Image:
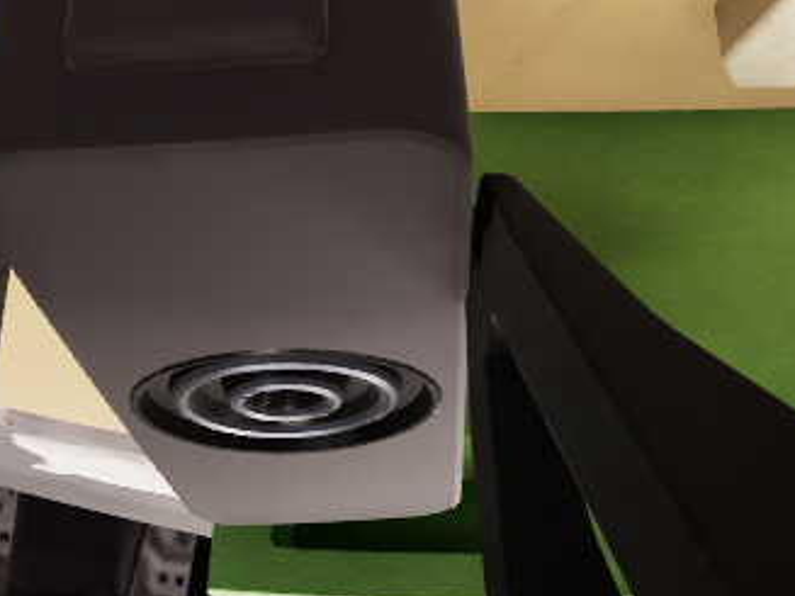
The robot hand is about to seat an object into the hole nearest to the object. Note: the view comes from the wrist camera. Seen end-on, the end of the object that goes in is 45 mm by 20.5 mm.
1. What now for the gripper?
Roll the object 6 deg clockwise, as seen from its back end. Shift the object 13.4 mm right and 3.9 mm toward the bottom of the picture. Then guide it straight in.

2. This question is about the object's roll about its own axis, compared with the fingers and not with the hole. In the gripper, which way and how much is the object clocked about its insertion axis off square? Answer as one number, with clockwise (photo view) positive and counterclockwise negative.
-3°

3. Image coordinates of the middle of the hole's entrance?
[406, 492]

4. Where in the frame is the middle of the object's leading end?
[327, 468]

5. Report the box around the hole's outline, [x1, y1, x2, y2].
[268, 429, 540, 553]

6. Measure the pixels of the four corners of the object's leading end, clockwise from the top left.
[219, 420], [432, 408], [440, 515], [219, 527]

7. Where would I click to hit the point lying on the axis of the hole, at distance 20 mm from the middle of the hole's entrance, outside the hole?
[404, 465]

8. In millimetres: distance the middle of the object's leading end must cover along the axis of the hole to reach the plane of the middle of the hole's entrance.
Unclear when looking along the axis: roughly 0 to 19 mm. A side view would settle it.
